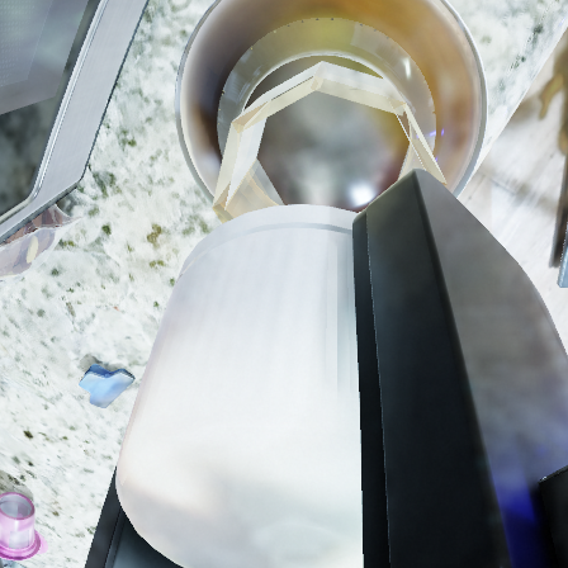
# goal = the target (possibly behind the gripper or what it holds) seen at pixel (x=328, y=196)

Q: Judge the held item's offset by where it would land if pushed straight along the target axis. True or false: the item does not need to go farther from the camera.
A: True
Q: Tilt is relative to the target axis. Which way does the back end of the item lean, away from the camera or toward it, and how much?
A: Away from the camera, 9.0 degrees.
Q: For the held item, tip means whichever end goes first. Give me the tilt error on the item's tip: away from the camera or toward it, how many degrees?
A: Toward the camera, 9.0°
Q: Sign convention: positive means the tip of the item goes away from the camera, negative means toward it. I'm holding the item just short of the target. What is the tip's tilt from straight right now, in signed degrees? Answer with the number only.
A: -9.0
